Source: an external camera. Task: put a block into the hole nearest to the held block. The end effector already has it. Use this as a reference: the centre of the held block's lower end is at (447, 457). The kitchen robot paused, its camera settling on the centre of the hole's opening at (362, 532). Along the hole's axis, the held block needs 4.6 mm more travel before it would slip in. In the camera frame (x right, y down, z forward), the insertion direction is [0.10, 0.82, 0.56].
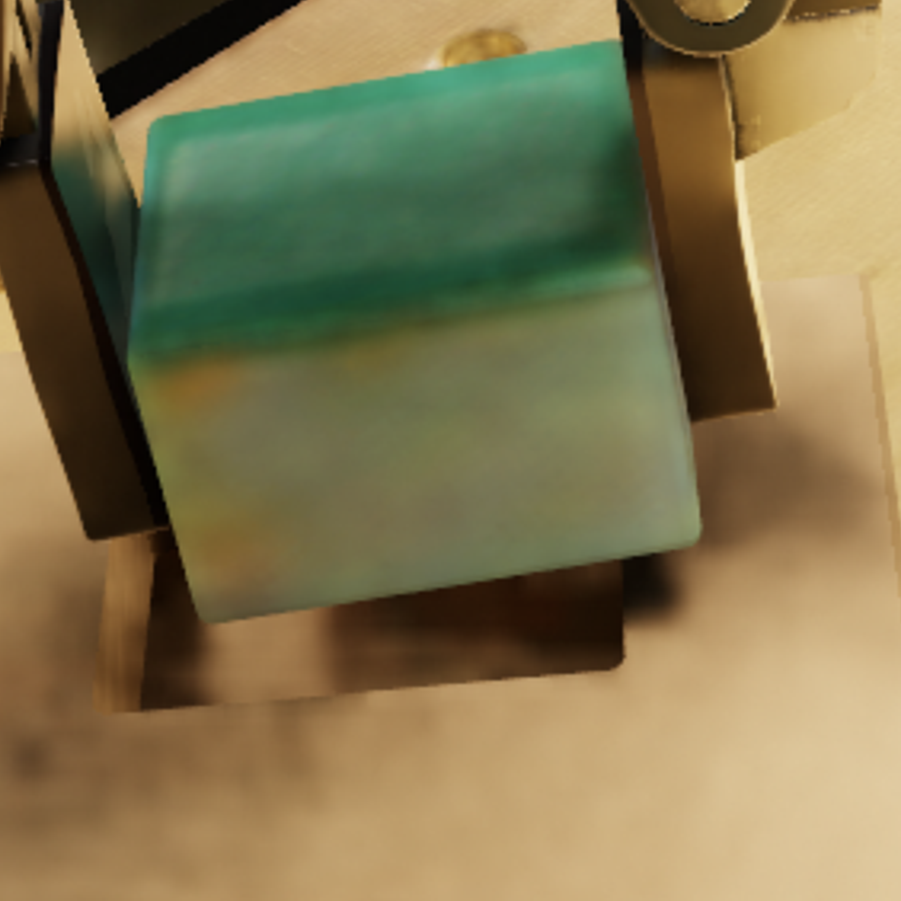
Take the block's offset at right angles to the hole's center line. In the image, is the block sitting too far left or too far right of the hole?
Right
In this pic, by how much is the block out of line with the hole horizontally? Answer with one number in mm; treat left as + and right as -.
-8 mm
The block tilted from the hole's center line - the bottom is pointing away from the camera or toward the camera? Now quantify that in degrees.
toward, 4°
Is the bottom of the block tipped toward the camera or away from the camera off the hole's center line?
toward
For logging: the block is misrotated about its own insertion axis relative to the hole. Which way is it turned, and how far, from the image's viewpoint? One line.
counterclockwise 2 degrees
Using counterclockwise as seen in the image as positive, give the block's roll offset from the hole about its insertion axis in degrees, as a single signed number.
2
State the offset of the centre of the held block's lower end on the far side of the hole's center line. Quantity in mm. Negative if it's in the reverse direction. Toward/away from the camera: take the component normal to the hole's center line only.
+2
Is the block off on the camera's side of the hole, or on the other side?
the other side
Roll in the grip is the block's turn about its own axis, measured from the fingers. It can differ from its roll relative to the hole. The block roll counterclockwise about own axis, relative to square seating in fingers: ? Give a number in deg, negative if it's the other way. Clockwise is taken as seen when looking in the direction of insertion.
0
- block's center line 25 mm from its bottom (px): (387, 195)
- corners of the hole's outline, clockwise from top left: (126, 409), (614, 364), (625, 669), (87, 717)
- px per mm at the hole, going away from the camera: 7.7
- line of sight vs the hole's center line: 52°
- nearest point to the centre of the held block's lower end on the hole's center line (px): (355, 488)
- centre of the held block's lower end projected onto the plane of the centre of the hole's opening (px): (454, 502)
